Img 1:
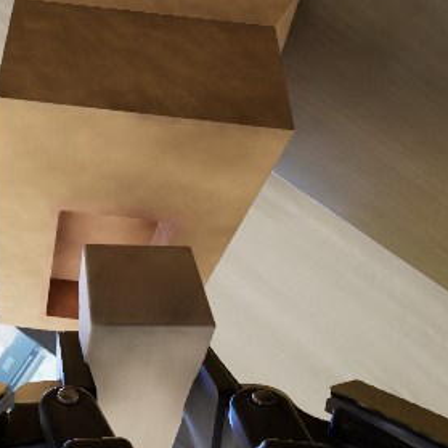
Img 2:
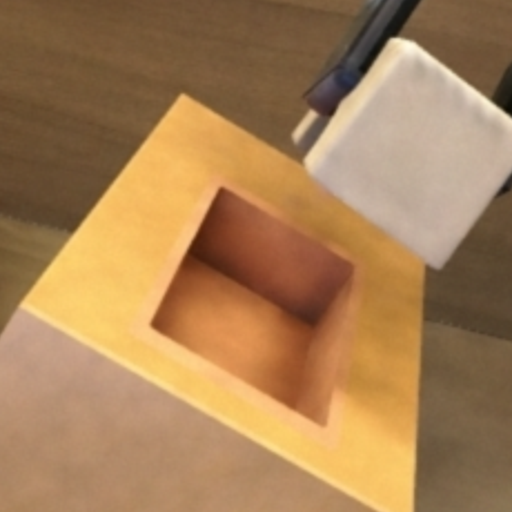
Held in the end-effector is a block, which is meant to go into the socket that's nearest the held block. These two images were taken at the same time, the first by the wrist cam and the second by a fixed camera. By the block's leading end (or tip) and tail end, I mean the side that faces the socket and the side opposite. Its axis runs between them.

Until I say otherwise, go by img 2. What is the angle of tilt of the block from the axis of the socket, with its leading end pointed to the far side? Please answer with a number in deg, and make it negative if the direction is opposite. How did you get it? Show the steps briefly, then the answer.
If it were straight, the block would be seen about 70° from end-on
It's seen about 86° from end-on
Its tail end leans 86 - 70 = 16° to the far side, so its leading end points to the near side
So: -16

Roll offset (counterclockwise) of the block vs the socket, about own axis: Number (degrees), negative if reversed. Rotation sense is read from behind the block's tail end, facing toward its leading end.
1

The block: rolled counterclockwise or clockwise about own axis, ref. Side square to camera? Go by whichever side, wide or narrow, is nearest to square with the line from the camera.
Counterclockwise

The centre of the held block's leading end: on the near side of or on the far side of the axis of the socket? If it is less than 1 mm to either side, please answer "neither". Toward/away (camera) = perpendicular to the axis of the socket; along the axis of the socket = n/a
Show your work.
Img 2: leading end at (355, 196), socket at (266, 291)
Img 1: leading end at (122, 321), socket at (101, 276)
Let g be the gap along the axis, d the offset away from img 2's camera, and s the offset to the right in img 2
s ≈ 4.3 mm
In img 2 it looks 24.2 mm out along the axis: 0.9 g + 0.43 d = 24.2
In img 1 it looks 13.3 mm out along the axis: 0.85 g - 0.52 d + 0.13 s = 13.3
Solving: g = 21.7 mm, d = 10.9 mm
So: Far side
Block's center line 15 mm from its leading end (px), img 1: (128, 360)
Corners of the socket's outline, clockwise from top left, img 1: (59, 209), (177, 223), (133, 326), (45, 315)
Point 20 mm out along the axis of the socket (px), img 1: (98, 329)
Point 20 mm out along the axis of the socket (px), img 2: (321, 207)
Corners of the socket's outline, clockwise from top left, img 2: (220, 185), (355, 265), (326, 429), (147, 326)
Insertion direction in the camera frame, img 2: [-0.54, 0.82, 0.16]
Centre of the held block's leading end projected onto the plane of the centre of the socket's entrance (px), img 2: (298, 283)
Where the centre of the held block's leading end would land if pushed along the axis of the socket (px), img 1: (123, 261)

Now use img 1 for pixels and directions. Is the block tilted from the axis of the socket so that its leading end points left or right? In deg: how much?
8° left

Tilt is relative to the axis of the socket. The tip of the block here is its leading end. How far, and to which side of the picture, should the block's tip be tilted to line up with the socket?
8° to the right
